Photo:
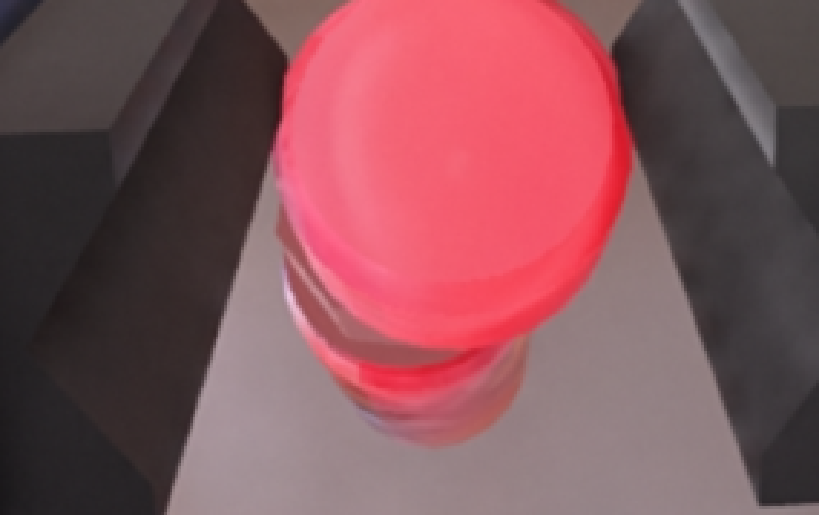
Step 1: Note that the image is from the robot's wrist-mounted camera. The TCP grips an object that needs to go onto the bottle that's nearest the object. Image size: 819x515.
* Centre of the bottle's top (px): [396, 200]
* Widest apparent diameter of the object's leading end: 321 px
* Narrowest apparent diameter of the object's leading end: 307 px
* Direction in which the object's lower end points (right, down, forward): [-0.05, 0.32, 0.95]
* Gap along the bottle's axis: 8.8 mm
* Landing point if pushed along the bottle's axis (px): [457, 215]
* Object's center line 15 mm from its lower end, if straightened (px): [450, 139]
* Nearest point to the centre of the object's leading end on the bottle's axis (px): [390, 174]
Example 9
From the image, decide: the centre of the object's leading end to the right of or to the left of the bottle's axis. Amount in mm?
5.6 mm right
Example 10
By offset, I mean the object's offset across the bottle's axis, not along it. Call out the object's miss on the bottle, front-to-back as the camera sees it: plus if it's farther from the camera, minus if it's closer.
-2.5 mm
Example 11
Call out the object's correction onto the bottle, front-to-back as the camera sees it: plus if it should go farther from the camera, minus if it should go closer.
+2.5 mm
